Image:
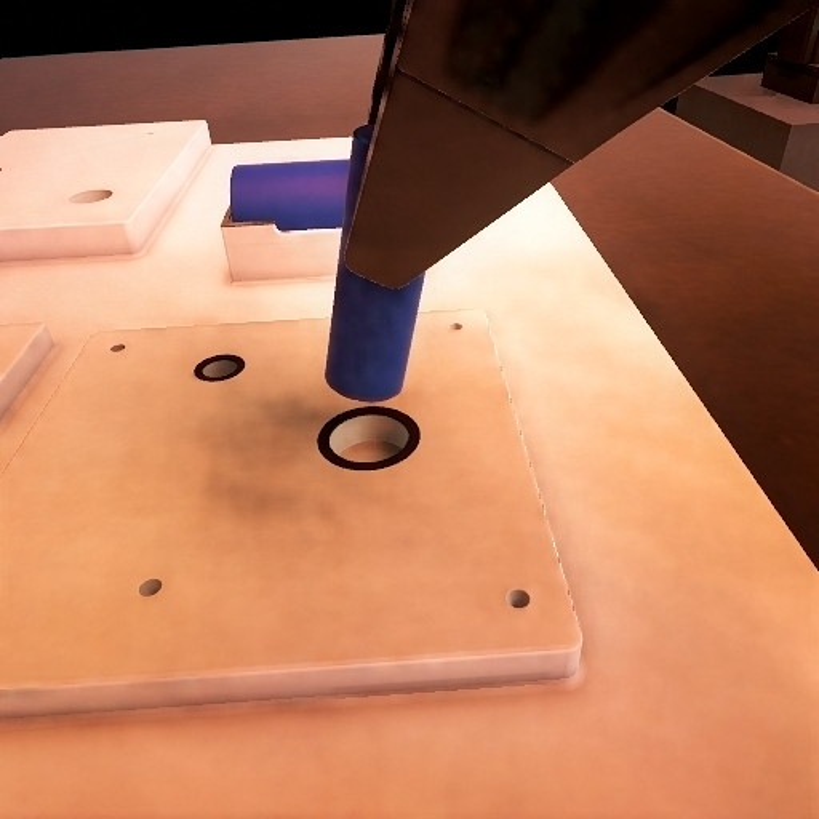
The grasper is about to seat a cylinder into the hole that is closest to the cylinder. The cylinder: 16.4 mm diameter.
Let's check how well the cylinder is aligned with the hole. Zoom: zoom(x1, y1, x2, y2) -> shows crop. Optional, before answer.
zoom(220, 250, 460, 490)
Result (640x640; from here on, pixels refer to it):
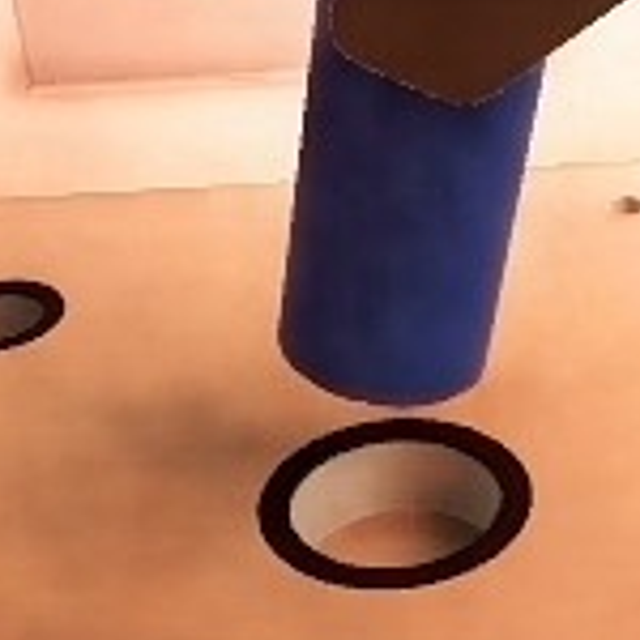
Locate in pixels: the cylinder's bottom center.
(382, 350)
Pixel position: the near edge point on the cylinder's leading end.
(387, 411)
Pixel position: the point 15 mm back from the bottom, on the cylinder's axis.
(408, 180)
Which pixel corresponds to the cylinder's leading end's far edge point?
(377, 293)
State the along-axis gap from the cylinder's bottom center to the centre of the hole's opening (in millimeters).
12.6
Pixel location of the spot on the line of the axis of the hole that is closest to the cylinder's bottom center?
(382, 370)
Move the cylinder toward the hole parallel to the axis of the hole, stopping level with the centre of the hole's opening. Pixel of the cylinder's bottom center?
(394, 477)
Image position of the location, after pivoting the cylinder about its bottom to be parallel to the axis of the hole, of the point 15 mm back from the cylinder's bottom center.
(365, 179)
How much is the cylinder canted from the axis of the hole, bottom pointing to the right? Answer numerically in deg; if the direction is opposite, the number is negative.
-12
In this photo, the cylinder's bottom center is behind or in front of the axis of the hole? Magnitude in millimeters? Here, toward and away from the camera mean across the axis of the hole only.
2.8 mm behind
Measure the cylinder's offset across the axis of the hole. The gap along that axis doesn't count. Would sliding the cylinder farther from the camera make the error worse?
Yes
